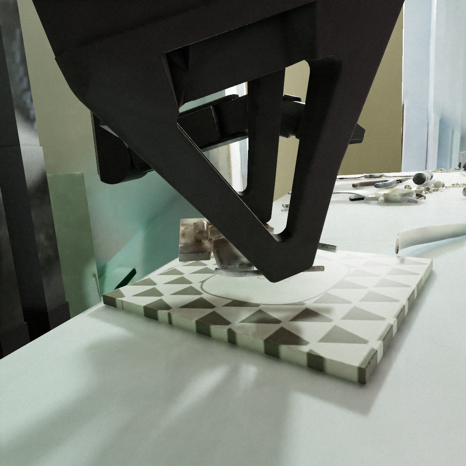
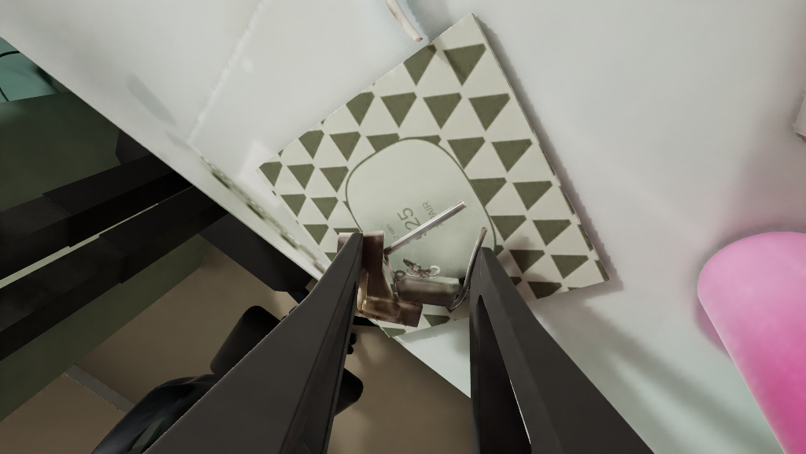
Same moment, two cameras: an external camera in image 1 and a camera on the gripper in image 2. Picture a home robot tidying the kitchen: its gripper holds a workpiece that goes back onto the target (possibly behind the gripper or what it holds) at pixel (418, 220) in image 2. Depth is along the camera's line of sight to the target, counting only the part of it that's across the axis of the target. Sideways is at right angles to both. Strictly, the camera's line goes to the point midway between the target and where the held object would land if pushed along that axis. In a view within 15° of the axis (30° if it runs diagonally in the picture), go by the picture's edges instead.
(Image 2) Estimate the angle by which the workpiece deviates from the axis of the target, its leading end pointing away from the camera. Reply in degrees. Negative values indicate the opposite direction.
5.4
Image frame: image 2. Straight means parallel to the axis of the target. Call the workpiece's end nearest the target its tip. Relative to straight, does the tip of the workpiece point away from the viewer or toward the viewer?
away
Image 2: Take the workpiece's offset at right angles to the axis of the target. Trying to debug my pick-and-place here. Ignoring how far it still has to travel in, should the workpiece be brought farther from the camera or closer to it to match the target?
Closer
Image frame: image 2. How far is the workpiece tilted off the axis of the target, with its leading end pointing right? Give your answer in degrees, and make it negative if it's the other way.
-12.9
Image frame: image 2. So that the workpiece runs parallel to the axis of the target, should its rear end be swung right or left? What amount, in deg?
left, 12.9°
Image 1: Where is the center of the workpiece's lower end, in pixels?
[242, 246]
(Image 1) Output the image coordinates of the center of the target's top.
[277, 275]
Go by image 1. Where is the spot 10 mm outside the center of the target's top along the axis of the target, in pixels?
[276, 250]
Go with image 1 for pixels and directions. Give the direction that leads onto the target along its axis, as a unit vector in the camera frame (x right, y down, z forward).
[0.06, 0.98, 0.18]
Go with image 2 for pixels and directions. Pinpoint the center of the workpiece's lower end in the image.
[404, 270]
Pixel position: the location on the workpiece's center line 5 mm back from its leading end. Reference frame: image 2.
[403, 279]
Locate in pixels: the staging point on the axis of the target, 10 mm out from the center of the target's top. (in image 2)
[411, 235]
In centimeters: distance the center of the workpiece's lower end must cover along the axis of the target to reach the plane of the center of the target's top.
1.29 cm
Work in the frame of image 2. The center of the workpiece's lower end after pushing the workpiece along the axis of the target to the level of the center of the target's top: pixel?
[413, 250]
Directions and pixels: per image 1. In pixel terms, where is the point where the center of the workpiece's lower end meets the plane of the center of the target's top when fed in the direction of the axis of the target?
[244, 279]
